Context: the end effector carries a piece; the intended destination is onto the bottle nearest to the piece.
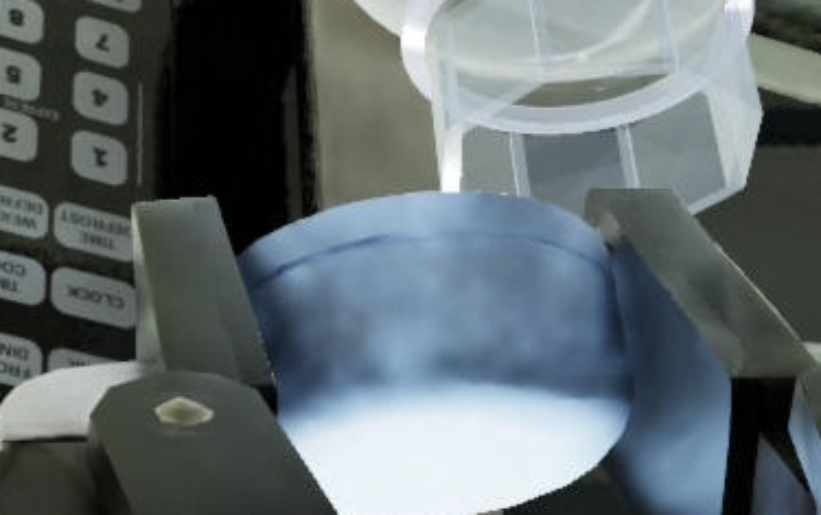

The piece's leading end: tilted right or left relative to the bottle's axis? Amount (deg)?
3 deg left

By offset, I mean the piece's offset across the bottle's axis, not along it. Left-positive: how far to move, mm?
-17 mm

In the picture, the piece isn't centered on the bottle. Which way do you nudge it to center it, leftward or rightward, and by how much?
Rightward, 17 mm

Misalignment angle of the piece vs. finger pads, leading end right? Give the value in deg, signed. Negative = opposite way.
0

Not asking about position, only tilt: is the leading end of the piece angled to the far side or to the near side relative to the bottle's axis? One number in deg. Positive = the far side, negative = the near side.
-6

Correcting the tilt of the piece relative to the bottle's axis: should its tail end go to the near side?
yes
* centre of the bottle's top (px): (597,161)
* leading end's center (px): (406,284)
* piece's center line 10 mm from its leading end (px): (422,394)
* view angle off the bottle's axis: 55 deg
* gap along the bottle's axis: 11 mm
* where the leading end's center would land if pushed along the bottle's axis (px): (397,178)
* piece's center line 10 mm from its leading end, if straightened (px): (414,390)
